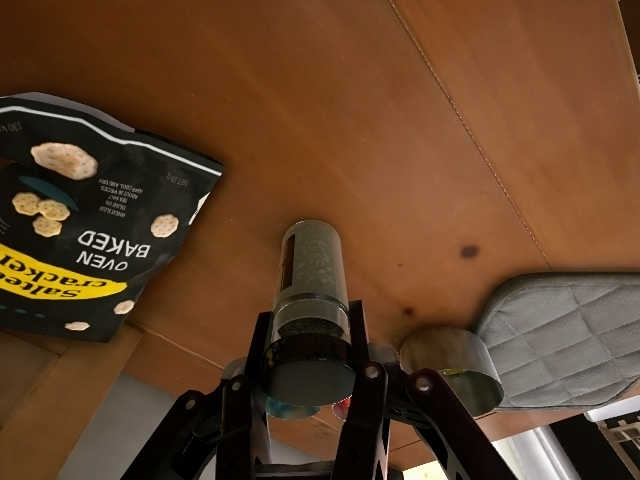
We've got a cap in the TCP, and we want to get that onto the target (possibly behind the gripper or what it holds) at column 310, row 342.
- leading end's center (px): (310, 359)
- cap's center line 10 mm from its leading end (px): (310, 380)
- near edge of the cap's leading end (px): (310, 332)
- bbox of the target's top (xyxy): [271, 315, 349, 365]
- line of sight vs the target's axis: 53 degrees
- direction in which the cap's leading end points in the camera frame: [-0.02, -0.63, 0.78]
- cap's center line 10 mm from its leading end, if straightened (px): (310, 379)
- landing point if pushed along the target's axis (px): (310, 338)
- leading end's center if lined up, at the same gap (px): (310, 363)
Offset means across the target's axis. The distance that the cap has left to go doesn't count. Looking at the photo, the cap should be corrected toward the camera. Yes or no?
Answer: No
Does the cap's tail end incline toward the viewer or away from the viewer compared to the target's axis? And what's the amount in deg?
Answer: away, 4 degrees
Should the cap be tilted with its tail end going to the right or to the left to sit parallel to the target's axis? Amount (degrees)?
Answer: 0 degrees
